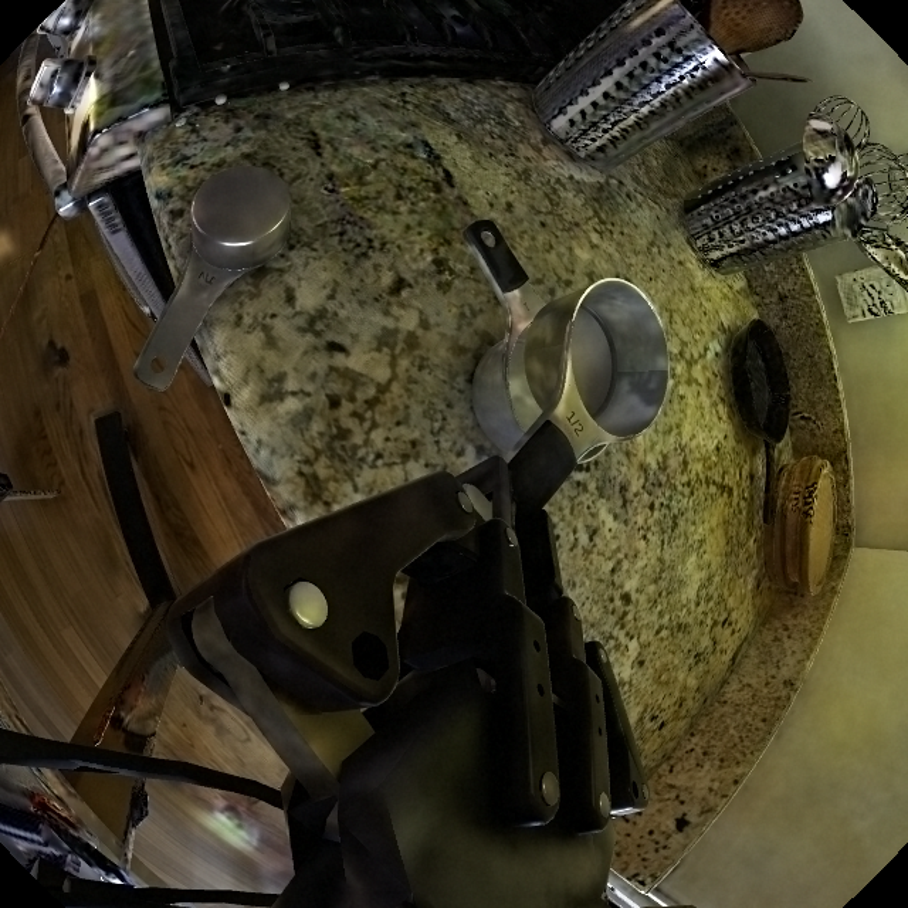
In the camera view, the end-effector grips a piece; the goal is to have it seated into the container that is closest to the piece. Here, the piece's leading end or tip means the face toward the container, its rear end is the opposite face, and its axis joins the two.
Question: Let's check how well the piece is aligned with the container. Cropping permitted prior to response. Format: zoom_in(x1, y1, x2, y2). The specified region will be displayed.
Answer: zoom_in(410, 150, 760, 500)
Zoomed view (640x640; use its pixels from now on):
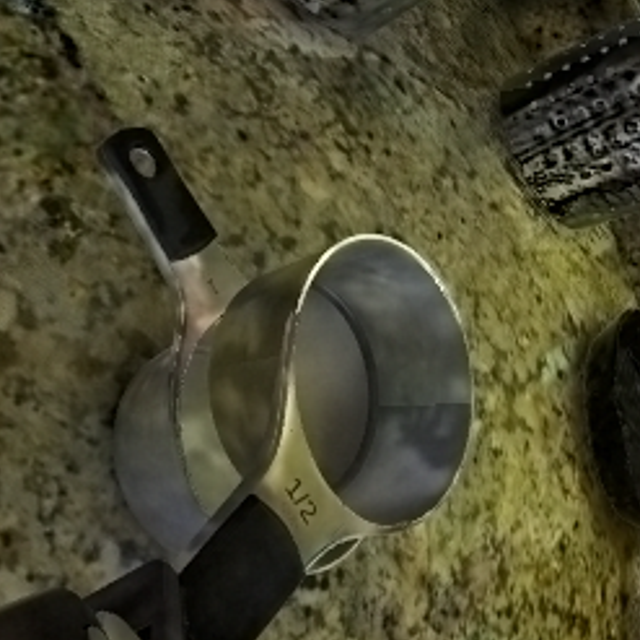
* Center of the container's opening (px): (293, 433)
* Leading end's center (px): (297, 389)
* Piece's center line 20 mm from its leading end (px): (351, 384)
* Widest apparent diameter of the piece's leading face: 234 px
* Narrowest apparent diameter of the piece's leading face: 165 px
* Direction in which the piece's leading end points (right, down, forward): [-0.47, -0.11, 0.88]
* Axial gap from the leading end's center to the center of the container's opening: 21 mm
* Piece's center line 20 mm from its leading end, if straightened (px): (349, 373)
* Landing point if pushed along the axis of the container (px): (249, 403)
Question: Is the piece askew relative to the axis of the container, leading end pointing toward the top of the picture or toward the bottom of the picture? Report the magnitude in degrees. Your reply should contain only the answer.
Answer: 8° up
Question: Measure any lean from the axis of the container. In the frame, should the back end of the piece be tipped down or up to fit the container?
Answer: up
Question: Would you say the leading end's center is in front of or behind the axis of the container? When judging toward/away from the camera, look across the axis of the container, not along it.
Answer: In front
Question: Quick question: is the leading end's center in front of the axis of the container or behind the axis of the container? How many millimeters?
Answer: 14 mm in front
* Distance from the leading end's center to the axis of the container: 19 mm
